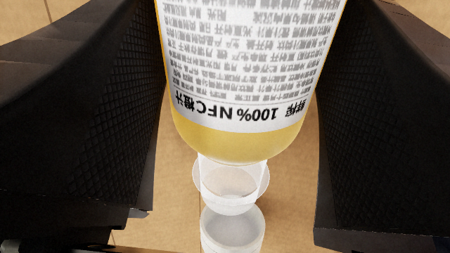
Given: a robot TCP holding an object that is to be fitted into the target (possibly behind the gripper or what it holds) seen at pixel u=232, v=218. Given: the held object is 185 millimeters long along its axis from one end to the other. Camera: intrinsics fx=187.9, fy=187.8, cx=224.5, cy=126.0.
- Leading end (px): (229, 187)
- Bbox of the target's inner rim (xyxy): [203, 196, 261, 247]
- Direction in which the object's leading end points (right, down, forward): [-0.04, 0.80, 0.60]
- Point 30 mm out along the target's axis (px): (236, 178)
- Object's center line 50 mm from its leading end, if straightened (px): (235, 108)
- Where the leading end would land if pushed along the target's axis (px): (227, 209)
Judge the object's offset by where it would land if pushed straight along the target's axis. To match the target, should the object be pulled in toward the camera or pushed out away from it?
Pulled in
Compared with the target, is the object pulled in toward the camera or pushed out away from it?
Pushed out
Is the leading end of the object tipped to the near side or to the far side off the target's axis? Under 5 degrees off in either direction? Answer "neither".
Far side
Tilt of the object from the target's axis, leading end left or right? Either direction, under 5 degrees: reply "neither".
neither
